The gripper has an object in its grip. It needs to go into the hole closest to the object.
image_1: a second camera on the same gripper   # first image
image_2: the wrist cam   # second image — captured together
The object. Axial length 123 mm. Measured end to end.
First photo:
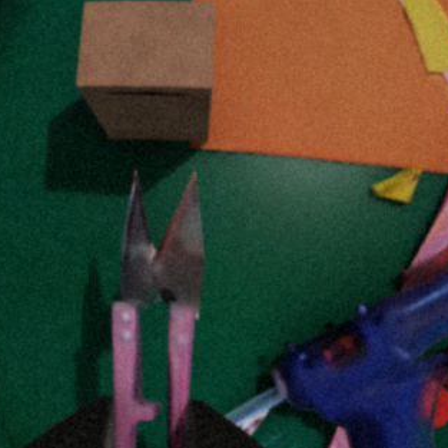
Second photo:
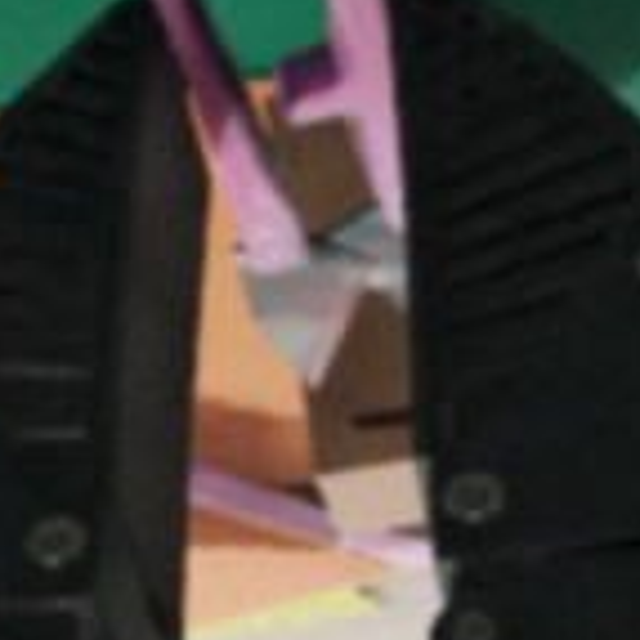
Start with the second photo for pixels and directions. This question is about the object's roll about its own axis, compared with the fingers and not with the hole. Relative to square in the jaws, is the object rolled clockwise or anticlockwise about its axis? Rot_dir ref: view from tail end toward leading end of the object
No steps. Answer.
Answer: Anticlockwise
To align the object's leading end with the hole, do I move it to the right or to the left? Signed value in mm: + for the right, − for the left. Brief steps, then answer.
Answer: Leading end at [377, 363], hole at [439, 412]
Gap along the axis ≈ 25.9 mm
Pushed straight in, it lands at [398, 425]
Its miss has a component of 43.3 px to the left
Scale that way ≈ 6.38 px/mm
Offset = 43.3 / 6.38 = 6.8 mm
So: 6.8
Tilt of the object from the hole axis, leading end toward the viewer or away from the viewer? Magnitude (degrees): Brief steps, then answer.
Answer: Leading end at [377, 363]
50 mm back along its center line: [321, 205]
If it were straight, that would be at [323, 205]
The difference has a component of 1.4 px away from the viewer
At about 7.19 px/mm, that's 1.4 / 7.19 = 0.2 mm
Its tail end leans asin(0.2 / 50) = 0° that way
So: 0 degrees
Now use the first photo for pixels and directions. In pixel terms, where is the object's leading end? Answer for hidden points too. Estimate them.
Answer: [164, 169]
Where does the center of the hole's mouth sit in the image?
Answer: [148, 93]
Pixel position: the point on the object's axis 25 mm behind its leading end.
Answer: [162, 248]
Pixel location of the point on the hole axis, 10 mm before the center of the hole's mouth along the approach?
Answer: [146, 122]
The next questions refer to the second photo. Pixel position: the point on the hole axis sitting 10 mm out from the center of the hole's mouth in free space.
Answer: [432, 388]
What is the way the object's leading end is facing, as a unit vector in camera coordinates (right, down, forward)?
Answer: [0.17, 0.50, 0.85]
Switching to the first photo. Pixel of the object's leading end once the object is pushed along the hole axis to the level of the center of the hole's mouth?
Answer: [168, 92]
